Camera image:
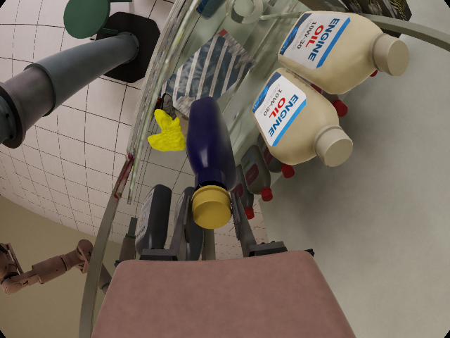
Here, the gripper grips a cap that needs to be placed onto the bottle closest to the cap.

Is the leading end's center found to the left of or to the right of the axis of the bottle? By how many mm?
0.2 mm left

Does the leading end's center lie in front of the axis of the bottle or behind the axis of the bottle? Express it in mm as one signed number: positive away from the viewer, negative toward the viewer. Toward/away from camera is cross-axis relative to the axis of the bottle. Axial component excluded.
0.2

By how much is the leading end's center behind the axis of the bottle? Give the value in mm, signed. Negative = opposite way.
0.2

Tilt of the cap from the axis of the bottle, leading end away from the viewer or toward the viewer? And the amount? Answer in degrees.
14 degrees away

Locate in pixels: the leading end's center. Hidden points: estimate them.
[211, 201]

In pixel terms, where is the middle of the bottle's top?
[210, 191]

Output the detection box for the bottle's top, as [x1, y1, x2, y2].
[194, 180, 226, 201]

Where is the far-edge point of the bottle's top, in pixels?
[211, 201]

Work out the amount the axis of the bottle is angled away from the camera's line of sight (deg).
49

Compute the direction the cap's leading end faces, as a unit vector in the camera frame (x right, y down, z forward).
[-0.09, -0.47, 0.88]

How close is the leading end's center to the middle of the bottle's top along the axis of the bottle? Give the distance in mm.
15.0 mm

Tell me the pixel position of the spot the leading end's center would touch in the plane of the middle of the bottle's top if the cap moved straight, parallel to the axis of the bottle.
[210, 191]
